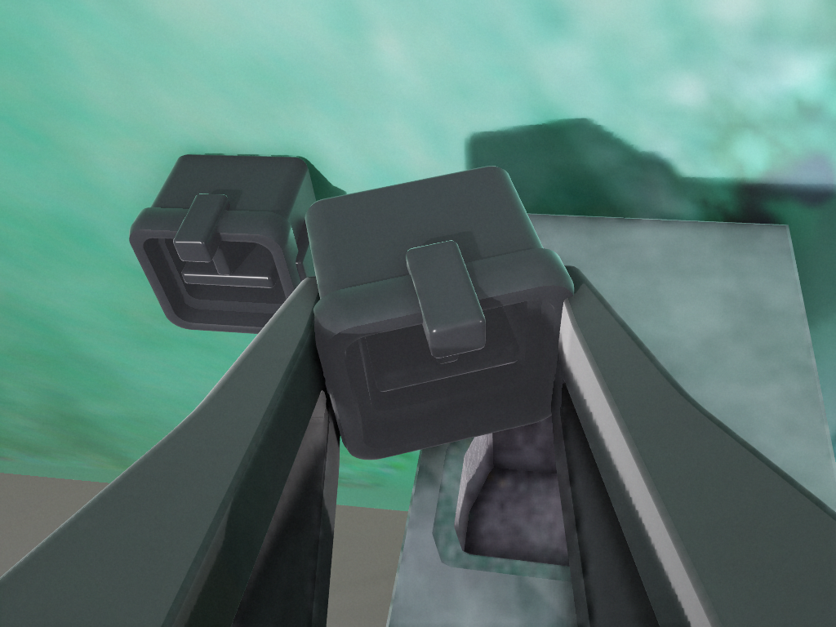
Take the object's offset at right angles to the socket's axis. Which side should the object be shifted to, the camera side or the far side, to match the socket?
The camera side, 10 mm.
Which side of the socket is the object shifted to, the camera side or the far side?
The far side, 10 mm.
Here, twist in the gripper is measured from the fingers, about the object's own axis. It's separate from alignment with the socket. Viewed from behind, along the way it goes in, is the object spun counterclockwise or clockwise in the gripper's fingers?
counterclockwise
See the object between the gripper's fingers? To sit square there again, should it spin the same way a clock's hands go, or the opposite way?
It should spin the same way as a clock's hands, by 12.9°.
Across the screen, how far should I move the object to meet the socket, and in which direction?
19 mm to the right
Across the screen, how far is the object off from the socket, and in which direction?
19 mm to the left
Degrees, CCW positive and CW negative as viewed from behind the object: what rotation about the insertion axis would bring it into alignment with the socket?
-22.1°
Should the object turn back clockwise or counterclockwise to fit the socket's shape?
clockwise
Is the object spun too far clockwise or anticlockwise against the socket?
anticlockwise
